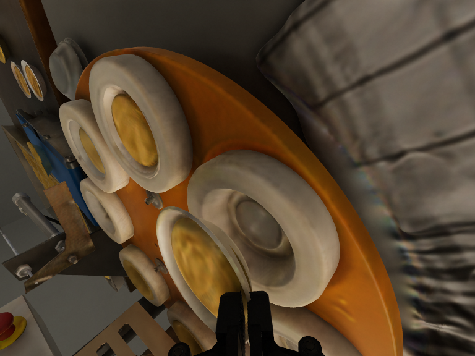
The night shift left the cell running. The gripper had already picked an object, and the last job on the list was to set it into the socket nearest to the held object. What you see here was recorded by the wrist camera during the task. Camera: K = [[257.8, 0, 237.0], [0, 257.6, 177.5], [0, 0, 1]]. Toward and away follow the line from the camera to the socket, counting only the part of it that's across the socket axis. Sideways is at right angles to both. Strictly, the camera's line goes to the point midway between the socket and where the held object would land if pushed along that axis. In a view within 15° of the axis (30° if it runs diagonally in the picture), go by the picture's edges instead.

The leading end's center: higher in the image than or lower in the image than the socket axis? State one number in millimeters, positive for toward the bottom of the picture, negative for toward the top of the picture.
-1.4
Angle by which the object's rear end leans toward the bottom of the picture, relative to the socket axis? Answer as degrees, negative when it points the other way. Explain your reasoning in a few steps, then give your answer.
Leading end at x=218, y=259
10 mm back along its center line: x=204, y=270
If it were straight, that would be at x=205, y=271
The difference has a component of 1.8 px toward the top of the picture
At about 1.99 px/mm, that's 1.8 / 1.99 = 0.9 mm
Its rear end leans asin(0.9 / 10) = 5° that way, so its leading end points toward the bottom of the picture
Final answer: -5
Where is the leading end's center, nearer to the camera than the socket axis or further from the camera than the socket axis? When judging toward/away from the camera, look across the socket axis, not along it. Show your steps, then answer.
Leading end at x=218, y=259, socket at x=243, y=239
Gap along the axis ≈ 23.9 mm
Pushed straight in, it lands at x=246, y=234
Its miss has a component of 5.7 px nearer to the camera
Scale that way ≈ 0.9 px/mm
Offset = 5.7 / 0.9 = 6.3 mm
Final answer: Nearer
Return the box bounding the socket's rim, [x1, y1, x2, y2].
[204, 189, 295, 287]
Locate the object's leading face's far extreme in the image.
x=205, y=272
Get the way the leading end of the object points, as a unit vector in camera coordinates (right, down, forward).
[0.69, -0.35, 0.63]
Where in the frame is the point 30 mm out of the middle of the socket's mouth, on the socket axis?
x=208, y=272
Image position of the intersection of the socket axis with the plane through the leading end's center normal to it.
x=216, y=265
